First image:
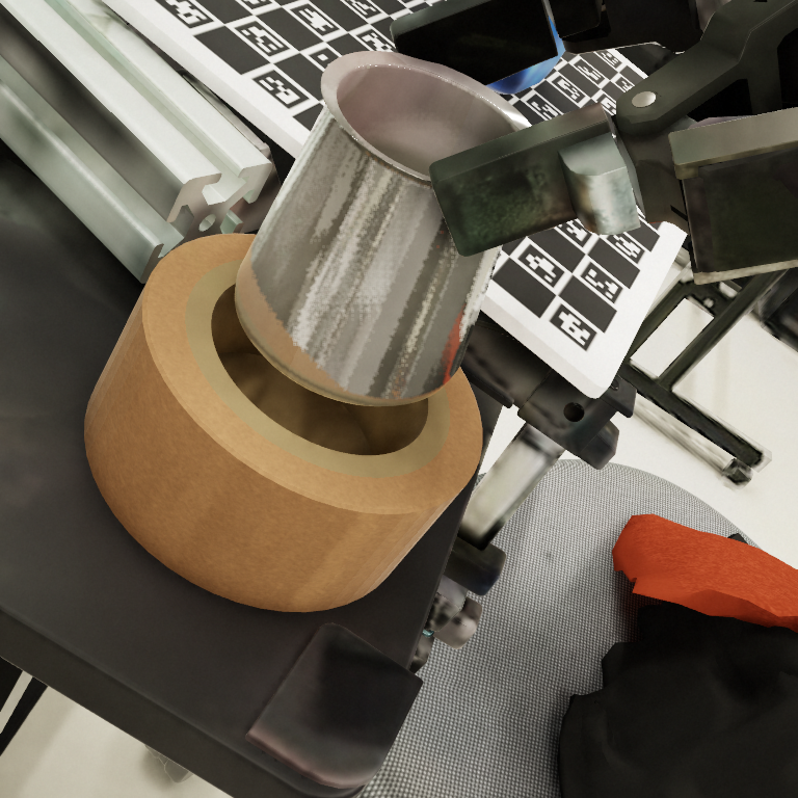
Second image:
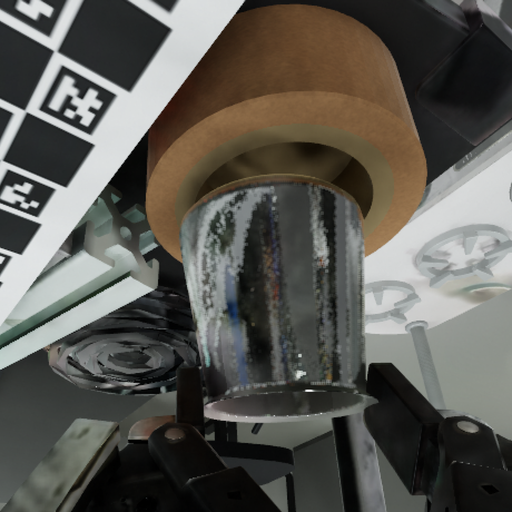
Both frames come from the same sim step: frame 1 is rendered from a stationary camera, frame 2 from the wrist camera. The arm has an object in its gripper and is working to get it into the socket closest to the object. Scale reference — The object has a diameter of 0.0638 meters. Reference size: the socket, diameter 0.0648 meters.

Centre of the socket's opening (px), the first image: (324, 360)
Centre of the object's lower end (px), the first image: (344, 330)
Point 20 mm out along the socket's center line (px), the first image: (359, 307)
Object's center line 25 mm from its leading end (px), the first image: (374, 259)
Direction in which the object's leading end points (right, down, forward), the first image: [-0.34, 0.68, 0.65]
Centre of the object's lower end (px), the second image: (267, 219)
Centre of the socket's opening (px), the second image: (281, 210)
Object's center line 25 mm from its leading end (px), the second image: (272, 283)
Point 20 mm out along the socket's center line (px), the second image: (287, 254)
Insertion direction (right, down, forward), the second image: [-0.01, -0.87, 0.49]
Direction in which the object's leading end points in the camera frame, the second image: [-0.02, -0.94, 0.34]
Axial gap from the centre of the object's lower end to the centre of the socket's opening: 6.9 mm
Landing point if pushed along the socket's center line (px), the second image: (266, 204)
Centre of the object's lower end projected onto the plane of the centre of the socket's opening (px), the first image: (333, 348)
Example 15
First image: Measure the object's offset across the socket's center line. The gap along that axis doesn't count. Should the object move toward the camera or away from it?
toward
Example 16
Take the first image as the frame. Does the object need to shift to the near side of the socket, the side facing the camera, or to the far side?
near
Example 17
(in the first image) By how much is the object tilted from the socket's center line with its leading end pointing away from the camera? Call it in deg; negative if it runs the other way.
5
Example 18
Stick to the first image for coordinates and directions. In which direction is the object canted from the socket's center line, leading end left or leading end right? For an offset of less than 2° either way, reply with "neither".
Right
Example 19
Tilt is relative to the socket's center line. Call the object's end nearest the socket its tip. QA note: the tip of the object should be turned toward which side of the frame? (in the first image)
Left
